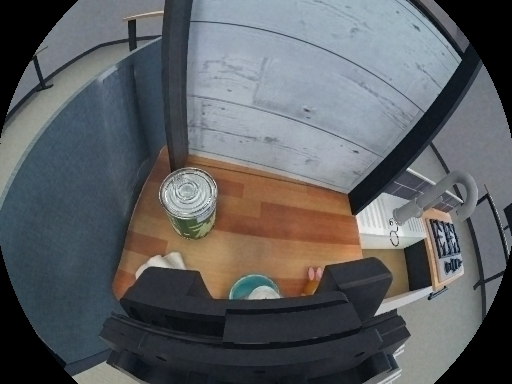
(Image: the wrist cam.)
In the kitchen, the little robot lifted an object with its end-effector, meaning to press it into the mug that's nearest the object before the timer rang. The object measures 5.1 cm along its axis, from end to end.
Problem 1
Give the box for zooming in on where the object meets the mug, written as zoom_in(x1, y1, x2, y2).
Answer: zoom_in(210, 250, 310, 350)
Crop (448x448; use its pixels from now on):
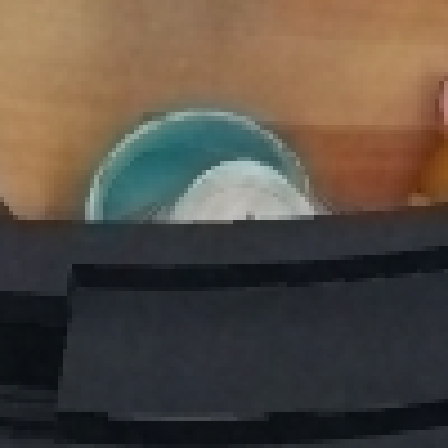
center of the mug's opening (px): [205, 221]
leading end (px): [241, 217]
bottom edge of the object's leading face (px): [241, 273]
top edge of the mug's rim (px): [205, 116]
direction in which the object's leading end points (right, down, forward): [0.04, 0.46, 0.89]
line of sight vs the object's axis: 6.8°
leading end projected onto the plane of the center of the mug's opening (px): [235, 216]
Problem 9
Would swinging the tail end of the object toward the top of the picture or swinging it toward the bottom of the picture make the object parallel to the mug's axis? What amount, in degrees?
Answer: Can't tell exactly from this view: somewhere between 39.0° up and 1.0° down. I'd look again from closer, or from another side.
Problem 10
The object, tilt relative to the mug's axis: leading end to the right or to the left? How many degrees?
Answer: Unclear from this view: somewhere between 9.0° left and 30.0° right. A closer look or another angle would help.
